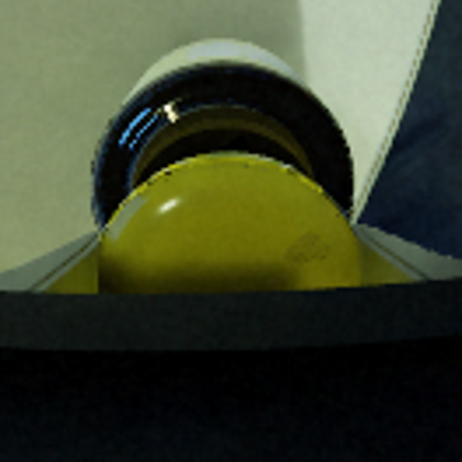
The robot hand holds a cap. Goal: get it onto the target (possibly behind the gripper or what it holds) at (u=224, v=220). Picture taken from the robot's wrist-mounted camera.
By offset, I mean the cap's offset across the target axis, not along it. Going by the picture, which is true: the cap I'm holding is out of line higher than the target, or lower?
lower
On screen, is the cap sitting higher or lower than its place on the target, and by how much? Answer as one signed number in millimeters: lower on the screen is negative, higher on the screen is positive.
-7 mm
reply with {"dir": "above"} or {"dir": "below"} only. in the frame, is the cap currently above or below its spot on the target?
{"dir": "below"}
